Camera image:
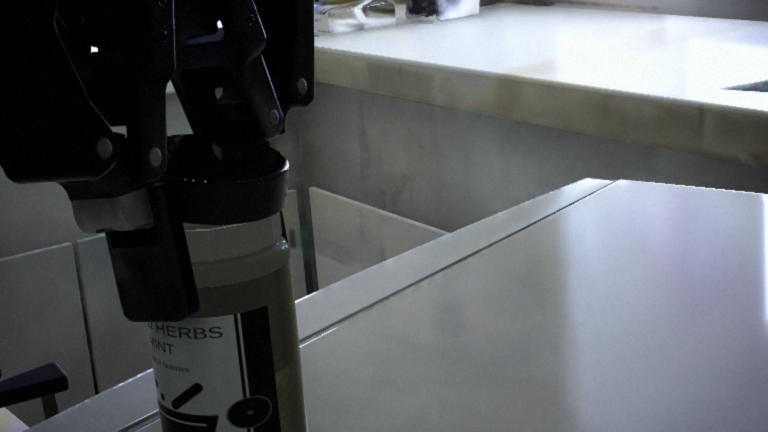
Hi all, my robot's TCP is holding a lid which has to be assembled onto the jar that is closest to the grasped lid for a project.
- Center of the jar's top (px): (209, 211)
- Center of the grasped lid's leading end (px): (206, 196)
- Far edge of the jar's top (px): (207, 194)
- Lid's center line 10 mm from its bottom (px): (208, 162)
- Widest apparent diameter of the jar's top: 139 px
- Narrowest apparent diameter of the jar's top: 36 px
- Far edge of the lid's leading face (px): (204, 171)
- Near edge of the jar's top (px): (212, 229)
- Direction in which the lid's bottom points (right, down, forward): [-0.10, 0.94, 0.34]
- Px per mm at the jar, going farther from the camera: 0.9
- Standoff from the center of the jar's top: 4 mm
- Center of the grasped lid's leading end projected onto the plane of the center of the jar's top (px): (208, 211)
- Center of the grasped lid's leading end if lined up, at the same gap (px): (208, 196)
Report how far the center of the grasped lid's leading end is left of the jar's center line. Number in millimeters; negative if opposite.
0
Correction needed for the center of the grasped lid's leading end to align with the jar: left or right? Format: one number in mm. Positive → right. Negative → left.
0
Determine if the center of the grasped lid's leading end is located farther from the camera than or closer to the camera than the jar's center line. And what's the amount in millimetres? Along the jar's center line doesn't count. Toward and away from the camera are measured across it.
0 mm
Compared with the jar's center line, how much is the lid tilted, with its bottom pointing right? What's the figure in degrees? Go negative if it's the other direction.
-9
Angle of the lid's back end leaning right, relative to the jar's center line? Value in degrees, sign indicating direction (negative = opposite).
9
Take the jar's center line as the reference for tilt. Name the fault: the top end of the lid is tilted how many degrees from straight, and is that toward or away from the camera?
6 degrees toward the camera
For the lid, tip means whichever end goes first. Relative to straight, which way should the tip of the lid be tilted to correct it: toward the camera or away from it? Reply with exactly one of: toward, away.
toward
